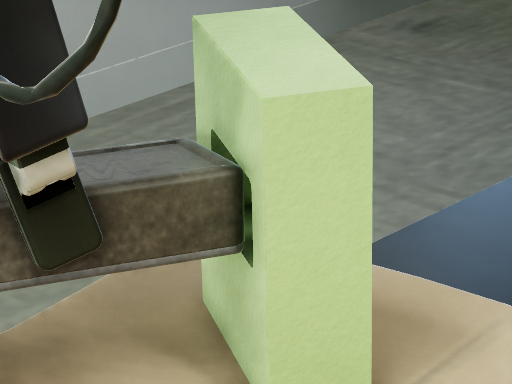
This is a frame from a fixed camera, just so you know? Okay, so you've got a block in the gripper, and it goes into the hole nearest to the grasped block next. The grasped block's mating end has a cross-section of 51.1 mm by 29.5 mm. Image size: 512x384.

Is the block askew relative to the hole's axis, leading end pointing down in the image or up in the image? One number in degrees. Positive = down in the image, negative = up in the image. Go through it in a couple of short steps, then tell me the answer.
Leading end at (218, 192)
50 mm back along its center line: (76, 212)
If it were straight, that would be at (71, 211)
The difference has a component of 1.9 px down in the image
At about 3.06 px/mm, that's 1.9 / 3.06 = 0.6 mm
Its rear end leans asin(0.6 / 50) = 1° that way, so its leading end points up in the image
=> -1

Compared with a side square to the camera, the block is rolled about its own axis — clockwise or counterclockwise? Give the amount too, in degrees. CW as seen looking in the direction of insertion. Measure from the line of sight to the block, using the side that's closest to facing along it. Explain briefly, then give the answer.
Across its leading end, its midline runs from (217, 151) to (220, 232)
Square to the camera, that would run from (212, 150) to (224, 234)
So it's rolled about 17° clockwise
=> 17° clockwise

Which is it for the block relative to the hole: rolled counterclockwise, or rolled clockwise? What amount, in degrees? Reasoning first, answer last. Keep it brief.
Across its leading end, its midline runs from (217, 151) to (220, 232)
Matched to the hole, that would run from (219, 152) to (218, 231)
So it's rolled about 7° counterclockwise
=> 7° counterclockwise

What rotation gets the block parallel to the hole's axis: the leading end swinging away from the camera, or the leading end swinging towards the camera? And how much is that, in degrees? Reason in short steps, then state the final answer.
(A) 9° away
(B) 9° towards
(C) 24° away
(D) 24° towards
If it were straight, the block would be seen about 77° from end-on
It's seen about 68° from end-on
Its rear end leans 77 - 68 = 9° towards the camera, so its leading end points away from the camera
=> B
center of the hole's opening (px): (231, 196)
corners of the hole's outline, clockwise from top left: (210, 126), (251, 181), (253, 271), (213, 209)
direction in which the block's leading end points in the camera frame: [0.91, -0.13, 0.39]
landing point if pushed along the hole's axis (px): (230, 190)
